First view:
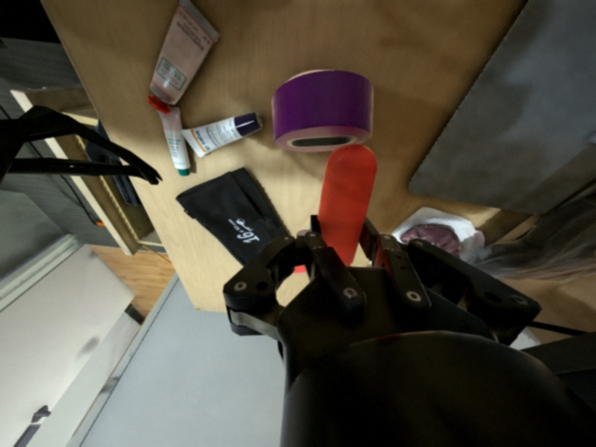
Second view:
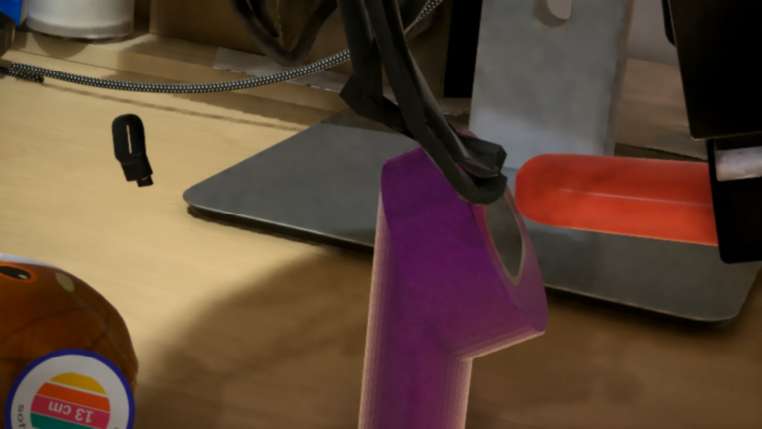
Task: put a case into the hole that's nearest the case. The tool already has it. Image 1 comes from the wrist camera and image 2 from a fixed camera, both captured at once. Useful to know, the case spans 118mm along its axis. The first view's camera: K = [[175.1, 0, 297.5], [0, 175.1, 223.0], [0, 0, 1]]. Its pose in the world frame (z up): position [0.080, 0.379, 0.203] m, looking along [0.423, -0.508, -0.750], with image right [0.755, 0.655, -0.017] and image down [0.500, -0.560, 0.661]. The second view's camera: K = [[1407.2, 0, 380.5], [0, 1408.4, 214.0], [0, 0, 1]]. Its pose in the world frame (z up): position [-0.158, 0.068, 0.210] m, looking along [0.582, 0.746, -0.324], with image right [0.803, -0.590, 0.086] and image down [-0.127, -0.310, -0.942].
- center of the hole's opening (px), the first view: [321, 142]
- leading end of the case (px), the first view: [355, 144]
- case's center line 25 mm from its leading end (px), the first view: [348, 180]
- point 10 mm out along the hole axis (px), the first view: [321, 157]
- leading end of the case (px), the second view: [515, 184]
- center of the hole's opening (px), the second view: [504, 229]
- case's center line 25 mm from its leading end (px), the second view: [595, 192]
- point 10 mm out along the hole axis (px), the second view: [535, 217]
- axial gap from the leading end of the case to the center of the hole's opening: 4.3 mm
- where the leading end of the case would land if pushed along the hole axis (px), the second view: [502, 189]
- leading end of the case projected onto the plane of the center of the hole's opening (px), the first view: [355, 138]
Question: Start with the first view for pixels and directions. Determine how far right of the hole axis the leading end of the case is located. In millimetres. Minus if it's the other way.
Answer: 22.7
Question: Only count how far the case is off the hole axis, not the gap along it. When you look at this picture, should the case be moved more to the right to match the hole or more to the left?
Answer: left
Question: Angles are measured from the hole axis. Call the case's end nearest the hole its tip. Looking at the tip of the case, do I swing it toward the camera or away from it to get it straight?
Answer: Away
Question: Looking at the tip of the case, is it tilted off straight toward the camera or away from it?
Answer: Toward
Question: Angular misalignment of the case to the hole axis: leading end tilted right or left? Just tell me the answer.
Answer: right
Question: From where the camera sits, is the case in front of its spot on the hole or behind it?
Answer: in front
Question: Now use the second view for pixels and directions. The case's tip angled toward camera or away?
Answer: toward
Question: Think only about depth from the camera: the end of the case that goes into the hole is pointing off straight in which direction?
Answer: Toward the camera
